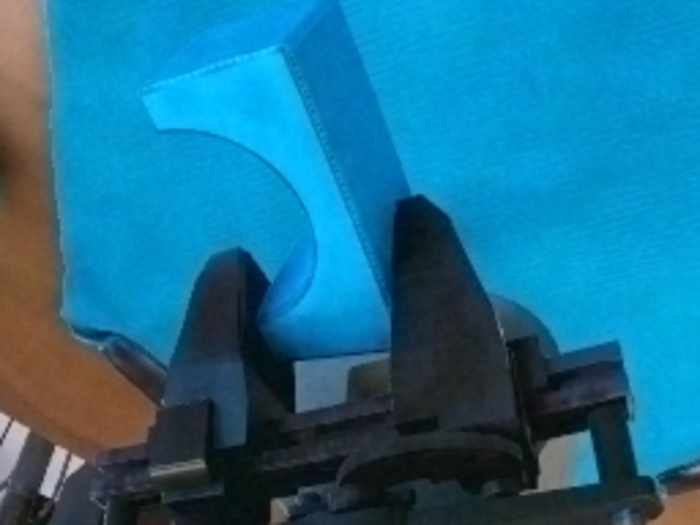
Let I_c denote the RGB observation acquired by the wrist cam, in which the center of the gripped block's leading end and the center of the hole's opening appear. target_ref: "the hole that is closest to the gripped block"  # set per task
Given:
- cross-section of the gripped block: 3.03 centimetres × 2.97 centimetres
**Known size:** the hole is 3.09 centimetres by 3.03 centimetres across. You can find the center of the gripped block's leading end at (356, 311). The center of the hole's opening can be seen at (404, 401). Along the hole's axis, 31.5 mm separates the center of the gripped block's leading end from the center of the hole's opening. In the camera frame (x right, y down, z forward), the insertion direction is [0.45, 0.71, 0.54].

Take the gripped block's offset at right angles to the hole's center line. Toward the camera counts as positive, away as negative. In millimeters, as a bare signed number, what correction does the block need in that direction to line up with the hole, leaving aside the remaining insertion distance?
-2.1

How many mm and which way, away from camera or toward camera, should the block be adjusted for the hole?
2.1 mm away from the camera.

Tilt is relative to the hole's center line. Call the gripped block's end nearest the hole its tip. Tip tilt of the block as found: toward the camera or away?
As found, the tip is tilted 5.6° toward the camera.

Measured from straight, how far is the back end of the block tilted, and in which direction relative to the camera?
5.6°, away from the camera

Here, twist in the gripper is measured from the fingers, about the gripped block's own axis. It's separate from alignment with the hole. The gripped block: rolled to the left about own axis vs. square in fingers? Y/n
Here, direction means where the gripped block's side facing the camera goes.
yes

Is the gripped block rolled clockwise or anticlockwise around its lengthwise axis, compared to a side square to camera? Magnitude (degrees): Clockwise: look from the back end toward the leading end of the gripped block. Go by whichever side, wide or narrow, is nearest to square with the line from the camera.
27.1° clockwise

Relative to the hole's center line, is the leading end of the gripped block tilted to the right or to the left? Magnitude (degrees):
5.0° left

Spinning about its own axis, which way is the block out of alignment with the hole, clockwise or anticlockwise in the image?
It's out clockwise.

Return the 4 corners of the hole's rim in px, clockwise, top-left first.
(348, 367), (464, 338), (470, 440), (339, 466)

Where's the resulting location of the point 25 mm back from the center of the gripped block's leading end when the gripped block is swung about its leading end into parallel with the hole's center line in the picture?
(305, 218)

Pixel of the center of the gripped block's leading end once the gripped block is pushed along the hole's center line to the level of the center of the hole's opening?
(407, 407)

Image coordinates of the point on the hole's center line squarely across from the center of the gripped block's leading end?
(353, 305)

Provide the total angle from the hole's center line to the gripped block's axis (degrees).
7.5

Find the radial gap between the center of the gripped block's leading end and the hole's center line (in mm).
2.1
